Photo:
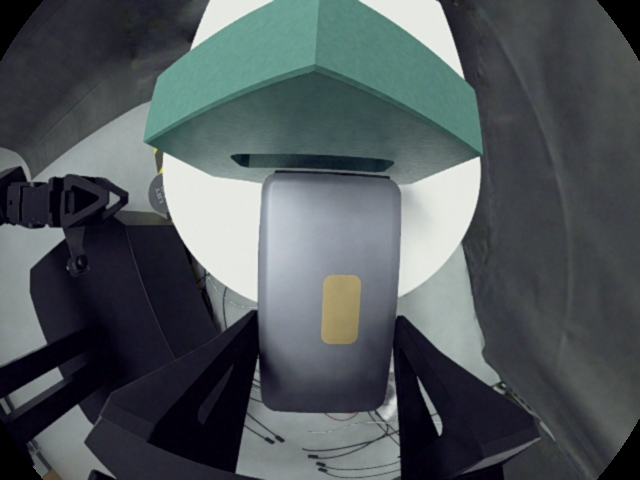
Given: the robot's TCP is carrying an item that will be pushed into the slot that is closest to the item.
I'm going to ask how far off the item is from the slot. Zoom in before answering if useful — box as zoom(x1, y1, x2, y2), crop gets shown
zoom(160, 100, 540, 480)
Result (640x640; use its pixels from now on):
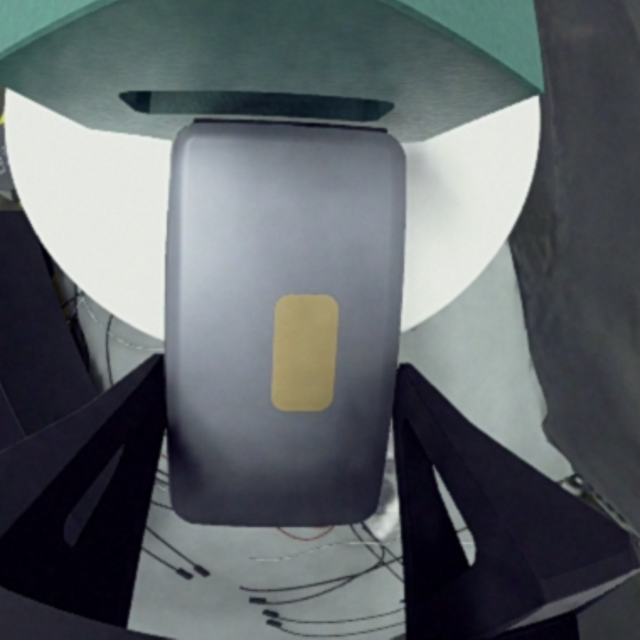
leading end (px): [290, 127]
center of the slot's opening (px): [256, 105]
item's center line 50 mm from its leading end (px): [283, 309]
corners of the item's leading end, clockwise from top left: [189, 116], [391, 127], [376, 140], [197, 131]
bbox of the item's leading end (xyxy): [189, 116, 391, 140]
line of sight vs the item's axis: 75°
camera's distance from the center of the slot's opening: 11.0 cm
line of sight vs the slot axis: 75°
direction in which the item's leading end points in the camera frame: [0.04, -1.00, 0.01]
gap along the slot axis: 3.5 mm
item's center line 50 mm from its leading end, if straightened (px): [283, 307]
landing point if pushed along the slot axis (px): [290, 115]
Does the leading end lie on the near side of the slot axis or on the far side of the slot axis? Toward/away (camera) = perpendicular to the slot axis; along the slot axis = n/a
far side
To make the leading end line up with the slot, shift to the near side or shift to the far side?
near side
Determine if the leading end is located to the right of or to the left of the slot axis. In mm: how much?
right, 9.1 mm
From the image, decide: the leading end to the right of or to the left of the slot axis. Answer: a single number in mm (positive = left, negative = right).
-9.1
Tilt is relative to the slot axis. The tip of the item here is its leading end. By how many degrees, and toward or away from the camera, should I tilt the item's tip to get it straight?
4 degrees, toward the camera.
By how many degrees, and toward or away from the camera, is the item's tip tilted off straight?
4 degrees, away from the camera.
